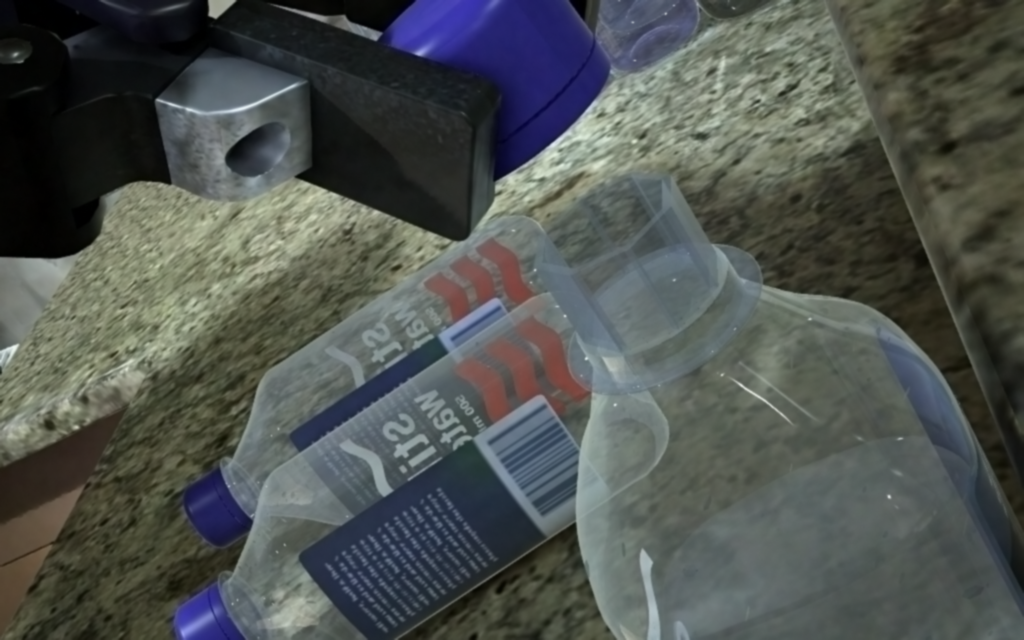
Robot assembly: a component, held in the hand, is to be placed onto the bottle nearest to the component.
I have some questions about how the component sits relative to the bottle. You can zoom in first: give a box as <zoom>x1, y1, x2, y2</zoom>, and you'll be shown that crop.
<zoom>320, 0, 820, 500</zoom>
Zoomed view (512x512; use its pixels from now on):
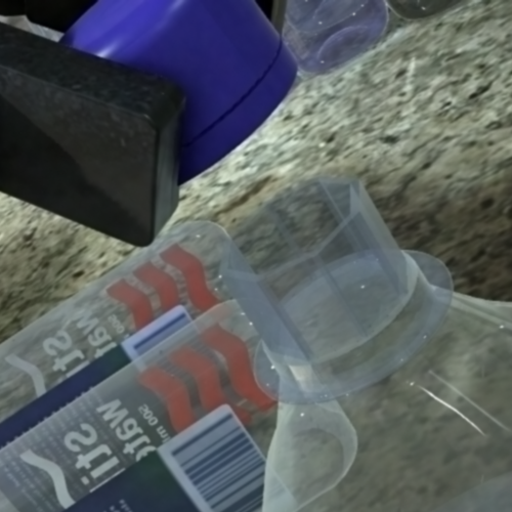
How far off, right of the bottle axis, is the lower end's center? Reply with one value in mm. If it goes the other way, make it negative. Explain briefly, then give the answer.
Lower end at [210, 126], bottle at [288, 226]
Gap along the axis ≈ 18.7 mm
Pushed straight on, it lands at [277, 231]
Its miss has a component of 11.8 px left
Scale that way ≈ 7.07 px/mm
Offset = 11.8 / 7.07 = 1.7 mm
=> -1.7
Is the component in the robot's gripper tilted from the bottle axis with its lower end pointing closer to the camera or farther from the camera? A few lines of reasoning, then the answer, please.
Lower end at [210, 126]
20 mm back along its center line: [118, 9]
If it were straight, that would be at [131, 2]
The difference has a component of 2.1 px farther from the camera
At about 1.88 px/mm, that's 2.1 / 1.88 = 1.1 mm
Its tail end leans asin(1.1 / 20) = 3° that way, so its lower end points closer to the camera
=> closer
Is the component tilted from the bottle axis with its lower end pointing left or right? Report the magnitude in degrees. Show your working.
Lower end at [210, 126]
20 mm back along its center line: [118, 9]
If it were straight, that would be at [131, 2]
The difference has a component of 14.1 px left
At about 7.77 px/mm, that's 14.1 / 7.77 = 1.8 mm
Its tail end leans asin(1.8 / 20) = 5° that way, so its lower end points right
=> right, 5°
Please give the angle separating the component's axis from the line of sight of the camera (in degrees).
73°
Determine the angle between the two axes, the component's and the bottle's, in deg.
6°
